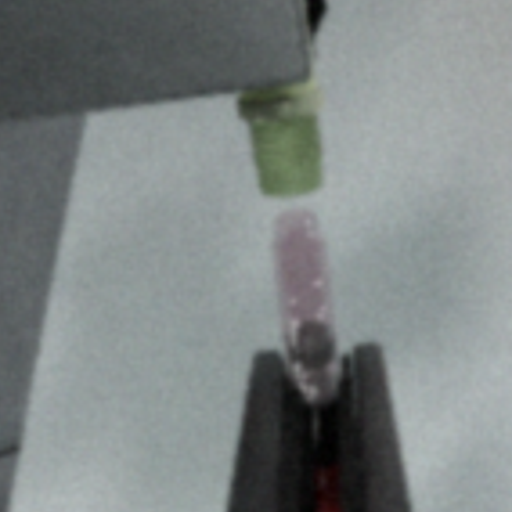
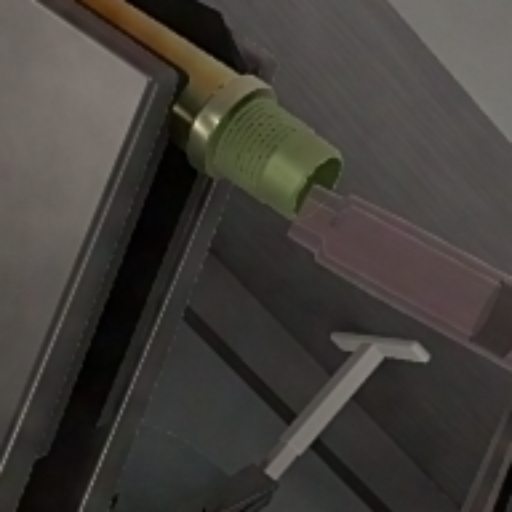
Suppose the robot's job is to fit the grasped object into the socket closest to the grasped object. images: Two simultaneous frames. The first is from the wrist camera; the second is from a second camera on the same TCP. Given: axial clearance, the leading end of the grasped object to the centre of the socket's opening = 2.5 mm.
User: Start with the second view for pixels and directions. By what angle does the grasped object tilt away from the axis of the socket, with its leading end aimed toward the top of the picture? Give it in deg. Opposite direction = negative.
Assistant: -7
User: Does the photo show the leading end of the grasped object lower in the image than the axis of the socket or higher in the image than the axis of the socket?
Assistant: Lower
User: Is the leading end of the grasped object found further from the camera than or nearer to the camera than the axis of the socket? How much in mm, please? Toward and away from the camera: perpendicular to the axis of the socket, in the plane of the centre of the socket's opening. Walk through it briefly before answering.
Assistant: The second view: leading end at (300, 209), socket at (318, 187)
The first view: leading end at (296, 222), socket at (292, 188)
Let g be the gap along the axis, d the offset away from the second view's camera, and s the offset downward in the second view
s ≈ 2.7 mm
In the second view it looks -0.2 mm out along the axis: 0.93 g + 0.37 d = -0.2
In the first view it looks 4.2 mm out along the axis: 0.97 g - 0.23 d + 0.09 s = 4.2
Solving: g = 2.5 mm, d = -6.8 mm
Final answer: 6.8 mm nearer
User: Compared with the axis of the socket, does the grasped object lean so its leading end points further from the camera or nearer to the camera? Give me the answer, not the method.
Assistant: Nearer
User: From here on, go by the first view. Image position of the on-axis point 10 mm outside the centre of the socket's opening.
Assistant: (302, 260)
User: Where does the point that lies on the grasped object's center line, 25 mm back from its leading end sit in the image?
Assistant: (313, 363)
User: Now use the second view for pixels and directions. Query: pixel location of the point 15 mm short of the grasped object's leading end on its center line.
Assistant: (442, 286)
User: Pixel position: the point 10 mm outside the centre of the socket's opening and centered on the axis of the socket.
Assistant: (397, 243)
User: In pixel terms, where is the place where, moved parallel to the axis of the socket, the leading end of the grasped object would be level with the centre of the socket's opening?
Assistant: (280, 195)
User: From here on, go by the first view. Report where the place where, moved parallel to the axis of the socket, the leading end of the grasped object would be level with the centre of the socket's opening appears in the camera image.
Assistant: (293, 203)
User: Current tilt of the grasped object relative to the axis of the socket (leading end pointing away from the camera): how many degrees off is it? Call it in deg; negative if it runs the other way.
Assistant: -21
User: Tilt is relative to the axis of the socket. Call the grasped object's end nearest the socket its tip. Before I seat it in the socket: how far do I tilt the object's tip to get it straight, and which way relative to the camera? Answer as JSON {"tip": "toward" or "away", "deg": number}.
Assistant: {"tip": "away", "deg": 21}
